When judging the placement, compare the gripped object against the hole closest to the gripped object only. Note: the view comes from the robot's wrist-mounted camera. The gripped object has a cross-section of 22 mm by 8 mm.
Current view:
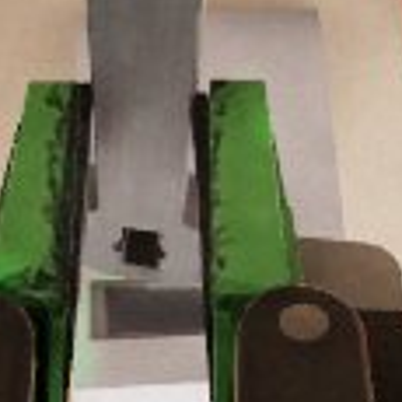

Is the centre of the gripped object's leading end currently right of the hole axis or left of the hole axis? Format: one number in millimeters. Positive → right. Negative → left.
-3.9
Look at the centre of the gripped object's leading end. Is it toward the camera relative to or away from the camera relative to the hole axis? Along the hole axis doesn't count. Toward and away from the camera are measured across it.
Toward
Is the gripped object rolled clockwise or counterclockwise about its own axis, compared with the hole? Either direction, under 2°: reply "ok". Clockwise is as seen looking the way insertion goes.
Clockwise
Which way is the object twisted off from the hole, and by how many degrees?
Clockwise, 11.8°
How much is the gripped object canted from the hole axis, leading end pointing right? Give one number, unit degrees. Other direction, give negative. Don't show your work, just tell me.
-0.7
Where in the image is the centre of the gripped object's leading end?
(143, 256)
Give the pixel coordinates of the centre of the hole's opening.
(165, 306)
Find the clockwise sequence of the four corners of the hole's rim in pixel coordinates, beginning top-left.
(103, 285), (225, 279), (228, 327), (104, 334)
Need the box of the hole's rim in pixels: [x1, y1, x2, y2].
[103, 279, 228, 334]
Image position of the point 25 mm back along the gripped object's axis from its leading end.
(144, 202)
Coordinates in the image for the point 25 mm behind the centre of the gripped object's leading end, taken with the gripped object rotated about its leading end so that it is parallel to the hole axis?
(142, 200)
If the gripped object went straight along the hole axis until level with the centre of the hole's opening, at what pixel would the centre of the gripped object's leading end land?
(144, 316)
